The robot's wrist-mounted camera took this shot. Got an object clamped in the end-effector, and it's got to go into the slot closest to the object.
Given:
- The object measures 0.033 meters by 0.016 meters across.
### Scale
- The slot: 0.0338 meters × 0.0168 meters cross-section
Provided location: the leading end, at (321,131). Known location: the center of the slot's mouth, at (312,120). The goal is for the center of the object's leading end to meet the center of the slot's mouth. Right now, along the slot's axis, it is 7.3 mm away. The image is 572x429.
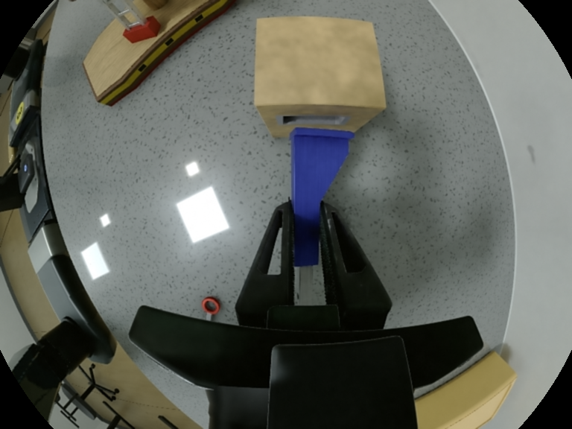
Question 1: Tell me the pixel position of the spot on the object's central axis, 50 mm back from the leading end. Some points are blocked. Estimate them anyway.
(321,222)

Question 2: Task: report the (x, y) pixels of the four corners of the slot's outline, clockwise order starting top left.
(281,116), (345,116), (339,124), (283,124)

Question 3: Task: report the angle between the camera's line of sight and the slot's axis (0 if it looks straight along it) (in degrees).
74 deg

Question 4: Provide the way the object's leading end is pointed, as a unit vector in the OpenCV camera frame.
[-0.01, -0.99, -0.16]

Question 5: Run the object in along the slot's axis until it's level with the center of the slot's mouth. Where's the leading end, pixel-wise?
(321,119)

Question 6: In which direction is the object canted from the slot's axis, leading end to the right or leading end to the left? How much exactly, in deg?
0 deg

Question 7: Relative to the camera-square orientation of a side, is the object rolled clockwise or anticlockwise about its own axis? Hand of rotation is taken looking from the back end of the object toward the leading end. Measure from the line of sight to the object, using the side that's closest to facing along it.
clockwise

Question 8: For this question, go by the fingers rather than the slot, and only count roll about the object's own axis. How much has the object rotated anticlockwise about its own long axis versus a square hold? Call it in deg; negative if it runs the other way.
-12

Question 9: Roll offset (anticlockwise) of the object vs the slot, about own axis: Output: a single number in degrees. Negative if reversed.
-12

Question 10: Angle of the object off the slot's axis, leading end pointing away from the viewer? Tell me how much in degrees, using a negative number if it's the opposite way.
0

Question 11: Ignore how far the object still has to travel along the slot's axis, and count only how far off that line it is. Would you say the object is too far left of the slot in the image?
No

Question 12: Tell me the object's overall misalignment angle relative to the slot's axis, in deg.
1 deg
